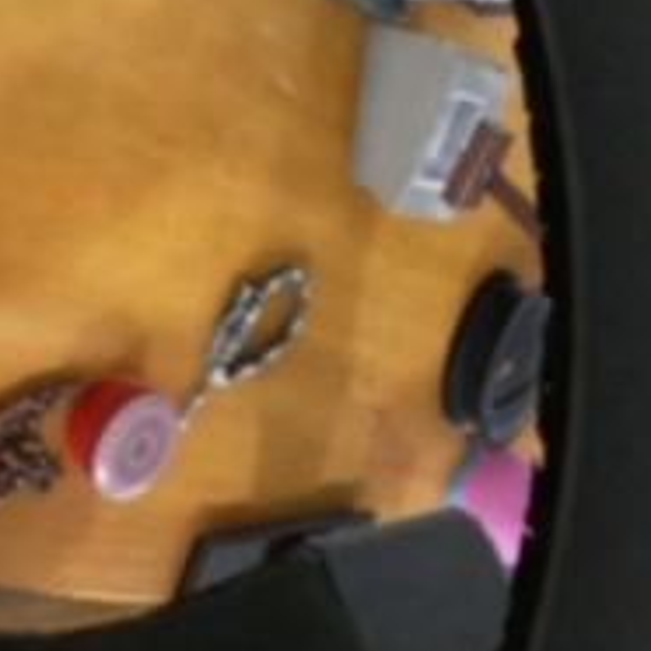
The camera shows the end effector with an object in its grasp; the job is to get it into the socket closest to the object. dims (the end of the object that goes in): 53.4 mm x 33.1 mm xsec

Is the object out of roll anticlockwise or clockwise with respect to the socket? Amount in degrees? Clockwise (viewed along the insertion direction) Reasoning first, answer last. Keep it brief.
Across its leading end, its midline runs from (450, 196) to (489, 119)
Matched to the socket, that would run from (449, 196) to (489, 119)
So it's rolled about 1° anticlockwise
So: 1° anticlockwise

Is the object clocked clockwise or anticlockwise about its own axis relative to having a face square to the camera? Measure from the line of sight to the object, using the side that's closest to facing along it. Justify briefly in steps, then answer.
Across its leading end, its midline runs from (450, 196) to (489, 119)
Square to the camera, that would run from (445, 195) to (494, 121)
So it's rolled about 16° anticlockwise
So: anticlockwise

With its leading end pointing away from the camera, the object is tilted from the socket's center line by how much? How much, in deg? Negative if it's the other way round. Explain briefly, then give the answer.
If it were straight, the object would be seen about 62° from end-on
It's seen about 66° from end-on
Its rear end leans 66 - 62 = 4° further from the camera, so its leading end points nearer to the camera
So: -4

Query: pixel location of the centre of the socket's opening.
(450, 141)

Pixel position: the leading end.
(470, 158)

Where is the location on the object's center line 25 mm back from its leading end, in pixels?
(497, 186)

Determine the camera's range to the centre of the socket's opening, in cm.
75.8 cm

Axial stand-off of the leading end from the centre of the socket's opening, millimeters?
Unclear from this far: probably 0 to 58 mm. A closer look would help.

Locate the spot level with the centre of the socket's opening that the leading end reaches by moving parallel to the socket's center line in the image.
(442, 133)

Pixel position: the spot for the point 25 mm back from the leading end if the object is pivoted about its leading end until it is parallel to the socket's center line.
(497, 183)
